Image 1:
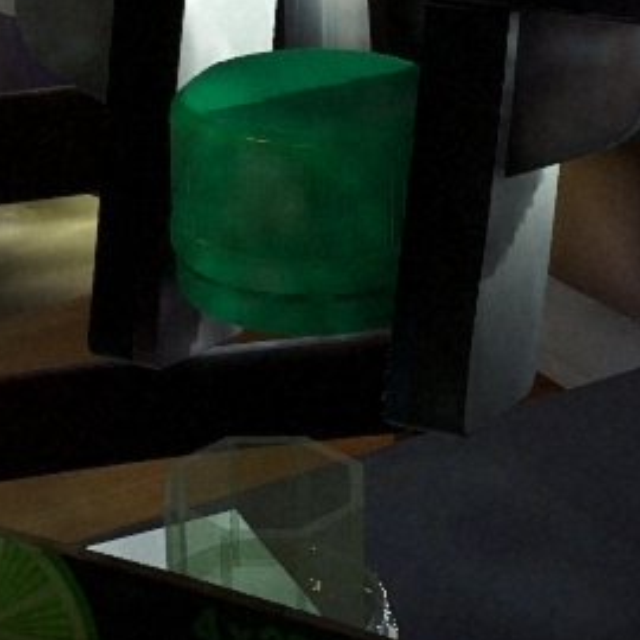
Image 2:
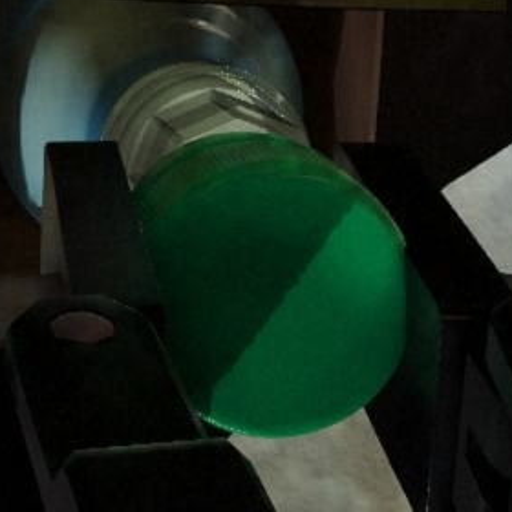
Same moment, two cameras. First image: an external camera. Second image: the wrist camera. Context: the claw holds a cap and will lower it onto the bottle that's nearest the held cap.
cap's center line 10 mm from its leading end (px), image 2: (258, 280)
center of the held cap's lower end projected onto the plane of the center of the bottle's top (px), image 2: (196, 210)
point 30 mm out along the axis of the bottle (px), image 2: (303, 258)
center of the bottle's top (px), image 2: (238, 197)
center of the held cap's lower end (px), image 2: (237, 256)
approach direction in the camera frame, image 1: [0.04, 0.91, 0.40]
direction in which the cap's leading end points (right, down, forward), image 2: [-0.02, -0.05, 1.00]
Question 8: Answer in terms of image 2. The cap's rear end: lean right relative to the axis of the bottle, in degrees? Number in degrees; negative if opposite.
-1
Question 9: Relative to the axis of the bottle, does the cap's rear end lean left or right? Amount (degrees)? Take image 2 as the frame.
1° left
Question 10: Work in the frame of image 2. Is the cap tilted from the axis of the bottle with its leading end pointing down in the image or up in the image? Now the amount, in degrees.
1° down
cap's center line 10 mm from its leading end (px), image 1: (311, 176)
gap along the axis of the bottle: 22.6 mm
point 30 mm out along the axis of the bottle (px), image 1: (257, 200)
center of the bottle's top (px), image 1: (264, 484)
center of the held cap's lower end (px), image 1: (311, 276)
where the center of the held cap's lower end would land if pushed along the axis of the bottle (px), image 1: (314, 486)
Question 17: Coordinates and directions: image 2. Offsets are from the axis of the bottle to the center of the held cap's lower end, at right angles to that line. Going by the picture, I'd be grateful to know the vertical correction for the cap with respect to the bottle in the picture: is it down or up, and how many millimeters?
Up, 1.6 mm
